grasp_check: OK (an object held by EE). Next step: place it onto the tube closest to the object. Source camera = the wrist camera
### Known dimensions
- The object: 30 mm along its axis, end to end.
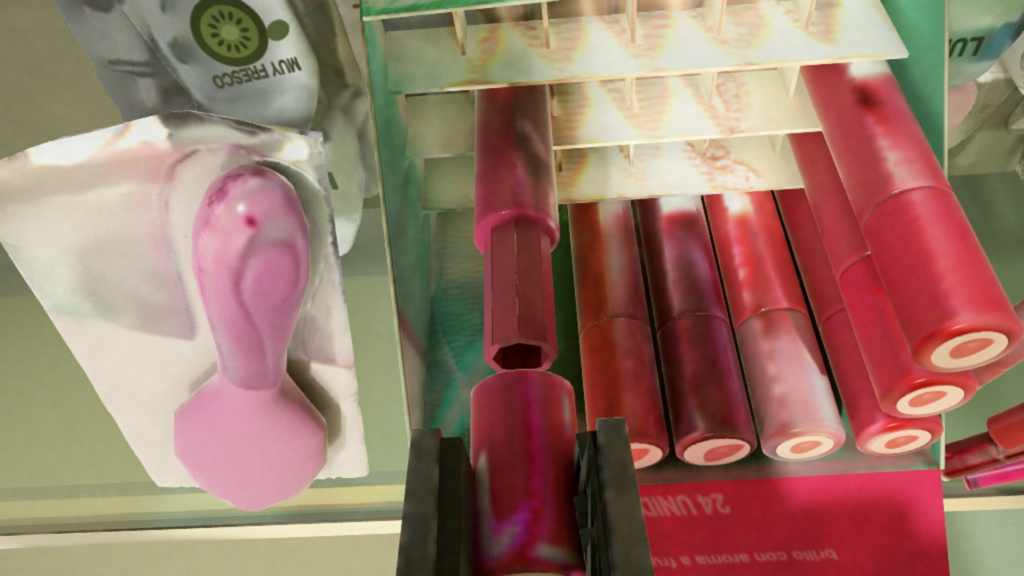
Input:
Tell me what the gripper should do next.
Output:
Move the object 3 mm farther from the camera. Then slide it straight on.

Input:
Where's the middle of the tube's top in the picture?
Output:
[520, 358]

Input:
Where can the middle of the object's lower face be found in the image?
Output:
[522, 393]

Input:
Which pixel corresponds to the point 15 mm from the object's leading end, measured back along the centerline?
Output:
[525, 481]

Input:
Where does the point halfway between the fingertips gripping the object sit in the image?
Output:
[523, 456]

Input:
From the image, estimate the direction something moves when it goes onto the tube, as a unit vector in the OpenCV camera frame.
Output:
[-0.02, -0.81, 0.59]

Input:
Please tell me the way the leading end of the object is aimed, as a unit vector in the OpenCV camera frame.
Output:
[-0.03, -0.81, 0.58]

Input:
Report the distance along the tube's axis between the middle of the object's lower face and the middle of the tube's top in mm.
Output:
9 mm

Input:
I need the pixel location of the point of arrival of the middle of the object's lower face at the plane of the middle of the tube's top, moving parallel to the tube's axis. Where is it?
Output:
[520, 347]

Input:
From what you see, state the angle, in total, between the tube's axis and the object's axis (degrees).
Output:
0.5
